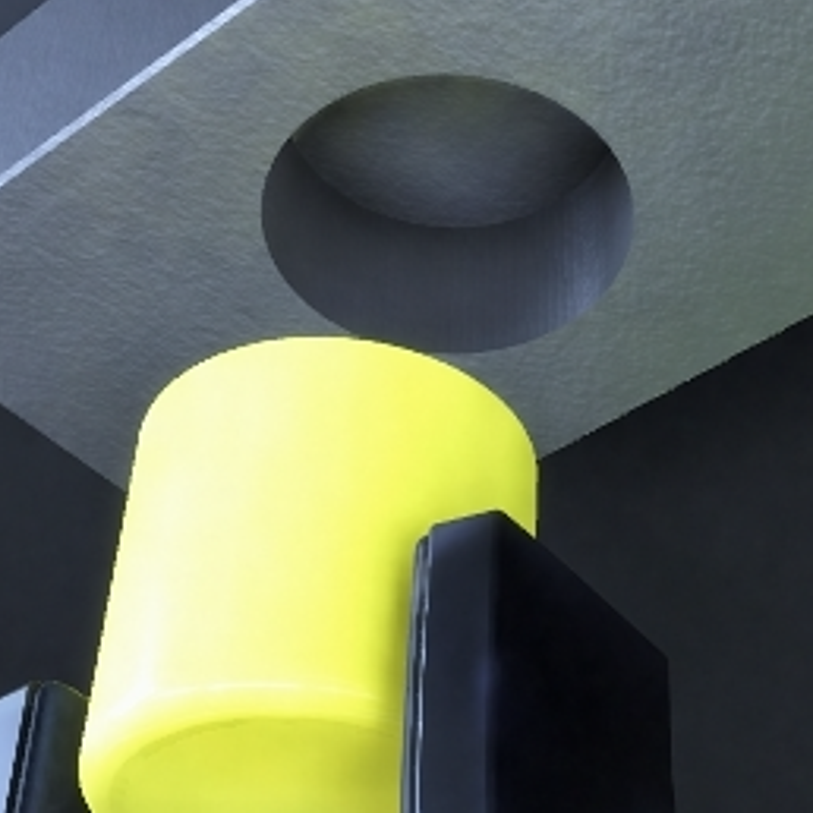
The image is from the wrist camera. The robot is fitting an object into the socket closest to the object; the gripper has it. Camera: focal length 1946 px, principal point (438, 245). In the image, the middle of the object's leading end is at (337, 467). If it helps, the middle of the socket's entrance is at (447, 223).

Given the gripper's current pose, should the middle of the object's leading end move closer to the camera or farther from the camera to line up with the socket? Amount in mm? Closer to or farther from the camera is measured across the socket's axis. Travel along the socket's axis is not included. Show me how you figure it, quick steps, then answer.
Leading end at (337, 467), socket at (447, 223)
Gap along the axis ≈ 26.6 mm
Pushed straight in, it lands at (358, 237)
Its miss has a component of 20.1 px farther from the camera
Scale that way ≈ 8.56 px/mm
Offset = 20.1 / 8.56 = 2.3 mm
=> 2.3 mm closer
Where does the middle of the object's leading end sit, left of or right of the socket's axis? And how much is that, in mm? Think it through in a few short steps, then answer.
Leading end at (337, 467), socket at (447, 223)
Gap along the axis ≈ 26.6 mm
Pushed straight in, it lands at (358, 237)
Its miss has a component of 87.4 px left
Scale that way ≈ 11.48 px/mm
Offset = 87.4 / 11.48 = 7.6 mm
=> 7.6 mm left
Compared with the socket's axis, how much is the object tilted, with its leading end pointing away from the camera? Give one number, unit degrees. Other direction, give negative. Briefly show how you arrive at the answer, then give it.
Leading end at (337, 467)
20 mm back along its center line: (314, 694)
If it were straight, that would be at (318, 683)
The difference has a component of 11.2 px farther from the camera
At about 8.36 px/mm, that's 11.2 / 8.36 = 1.3 mm
Its rear end leans asin(1.3 / 20) = 4° that way, so its leading end points closer to the camera
=> -4
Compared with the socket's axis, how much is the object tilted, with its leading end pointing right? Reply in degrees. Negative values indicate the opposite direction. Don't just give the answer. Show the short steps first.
Leading end at (337, 467)
20 mm back along its center line: (314, 694)
If it were straight, that would be at (318, 683)
The difference has a component of 3.7 px left
At about 14.3 px/mm, that's 3.7 / 14.3 = 0.3 mm
Its rear end leans asin(0.3 / 20) = 1° that way, so its leading end points right
=> 1
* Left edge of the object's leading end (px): (139, 452)
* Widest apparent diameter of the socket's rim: 373 px
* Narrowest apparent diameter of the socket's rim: 279 px
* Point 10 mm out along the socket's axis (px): (443, 303)
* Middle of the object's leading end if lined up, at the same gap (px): (437, 453)
